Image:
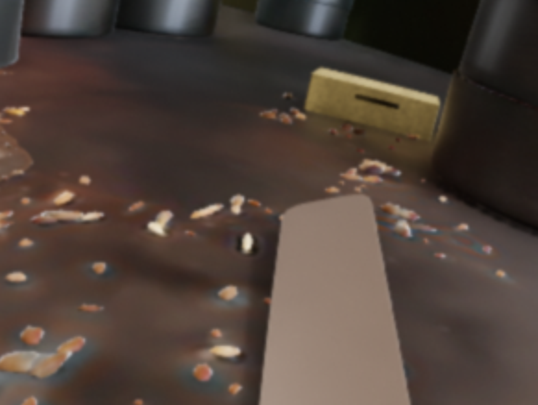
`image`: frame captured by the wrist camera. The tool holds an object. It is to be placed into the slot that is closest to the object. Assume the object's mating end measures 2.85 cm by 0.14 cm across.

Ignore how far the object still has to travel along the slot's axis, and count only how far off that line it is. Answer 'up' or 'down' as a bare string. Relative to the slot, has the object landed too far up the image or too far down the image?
up
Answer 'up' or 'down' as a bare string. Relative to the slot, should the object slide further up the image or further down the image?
down
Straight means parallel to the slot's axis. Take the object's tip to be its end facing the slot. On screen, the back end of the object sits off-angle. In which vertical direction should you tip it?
Up
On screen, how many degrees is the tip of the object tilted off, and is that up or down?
7.5°, up
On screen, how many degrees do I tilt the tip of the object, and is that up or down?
7.5°, down
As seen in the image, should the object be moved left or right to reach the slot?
Right
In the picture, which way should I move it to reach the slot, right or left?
right
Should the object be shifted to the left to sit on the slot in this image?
No
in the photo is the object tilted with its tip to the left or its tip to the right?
left
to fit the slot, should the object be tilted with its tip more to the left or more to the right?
right
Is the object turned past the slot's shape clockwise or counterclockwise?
counterclockwise
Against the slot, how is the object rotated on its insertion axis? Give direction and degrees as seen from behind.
Anticlockwise 22.9°
